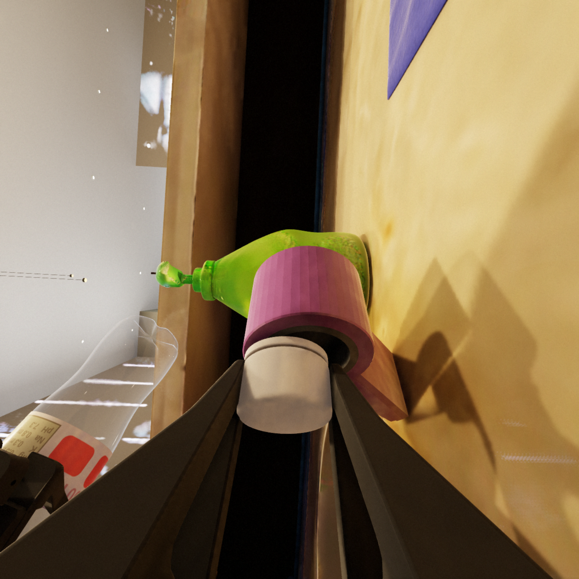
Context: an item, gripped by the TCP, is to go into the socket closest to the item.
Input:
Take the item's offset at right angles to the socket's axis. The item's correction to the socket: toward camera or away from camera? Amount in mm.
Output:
Away from camera, 2.0 mm.

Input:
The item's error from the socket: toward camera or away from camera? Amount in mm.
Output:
Toward camera, 2.0 mm.

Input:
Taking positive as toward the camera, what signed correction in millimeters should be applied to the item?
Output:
-2.0 mm

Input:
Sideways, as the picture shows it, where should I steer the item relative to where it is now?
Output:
Further right

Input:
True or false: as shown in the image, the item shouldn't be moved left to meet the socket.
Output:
True

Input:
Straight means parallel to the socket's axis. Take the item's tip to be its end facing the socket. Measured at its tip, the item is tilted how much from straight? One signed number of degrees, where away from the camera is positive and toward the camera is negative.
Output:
-3°

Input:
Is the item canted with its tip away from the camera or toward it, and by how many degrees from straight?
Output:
Tip toward the camera, 3°

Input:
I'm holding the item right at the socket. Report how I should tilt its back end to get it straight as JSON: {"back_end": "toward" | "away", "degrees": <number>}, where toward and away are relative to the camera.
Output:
{"back_end": "toward", "degrees": 3}
